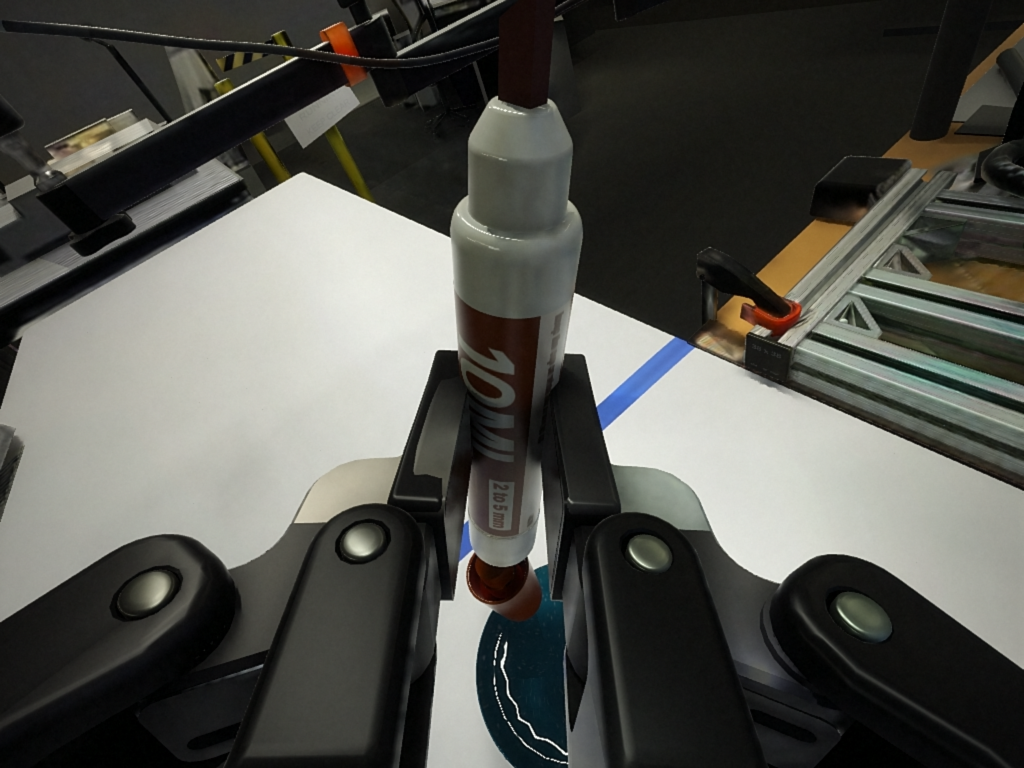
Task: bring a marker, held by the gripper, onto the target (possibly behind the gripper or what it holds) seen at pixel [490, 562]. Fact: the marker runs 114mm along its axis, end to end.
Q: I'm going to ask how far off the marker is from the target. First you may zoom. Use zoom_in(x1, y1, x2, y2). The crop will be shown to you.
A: zoom_in(400, 460, 580, 640)
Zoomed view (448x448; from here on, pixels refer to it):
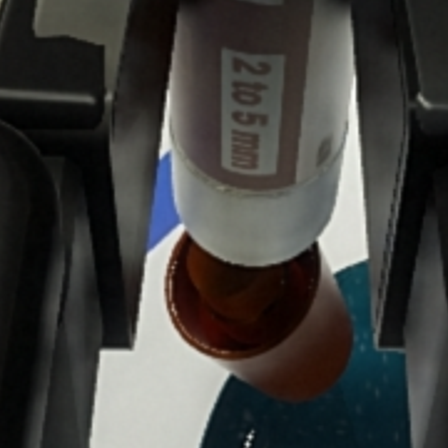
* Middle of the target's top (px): (226, 254)
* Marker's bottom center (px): (255, 185)
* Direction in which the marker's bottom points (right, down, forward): [-0.04, 0.68, 0.73]
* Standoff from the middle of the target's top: 5.1 mm
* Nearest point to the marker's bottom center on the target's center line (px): (210, 236)
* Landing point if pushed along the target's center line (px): (269, 205)
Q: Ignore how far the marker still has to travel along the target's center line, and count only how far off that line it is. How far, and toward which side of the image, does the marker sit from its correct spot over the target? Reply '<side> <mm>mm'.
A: right 5.0mm
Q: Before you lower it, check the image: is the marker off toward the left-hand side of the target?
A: No
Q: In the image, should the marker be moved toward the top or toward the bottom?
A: Bottom
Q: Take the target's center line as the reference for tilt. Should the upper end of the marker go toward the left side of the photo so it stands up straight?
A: Yes
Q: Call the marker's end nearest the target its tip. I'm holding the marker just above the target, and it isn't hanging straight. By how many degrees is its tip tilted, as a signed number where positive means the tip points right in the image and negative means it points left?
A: -19°
